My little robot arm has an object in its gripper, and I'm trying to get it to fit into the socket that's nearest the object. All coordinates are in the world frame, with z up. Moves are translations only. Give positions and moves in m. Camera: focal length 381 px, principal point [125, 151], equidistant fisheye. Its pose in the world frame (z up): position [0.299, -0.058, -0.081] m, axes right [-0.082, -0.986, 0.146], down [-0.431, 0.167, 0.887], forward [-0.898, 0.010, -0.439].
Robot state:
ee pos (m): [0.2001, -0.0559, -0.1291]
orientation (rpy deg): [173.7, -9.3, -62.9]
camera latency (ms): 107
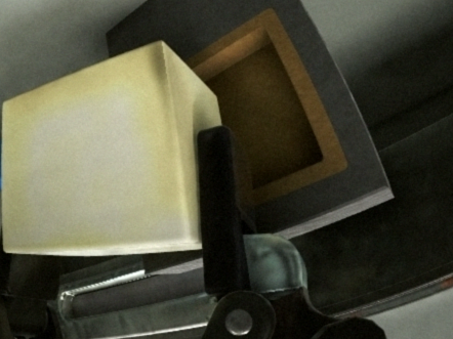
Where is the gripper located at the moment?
[0.2001, -0.0559, -0.1291]
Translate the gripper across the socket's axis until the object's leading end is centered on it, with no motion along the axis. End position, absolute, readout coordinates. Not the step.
[0.2151, -0.0740, -0.1407]
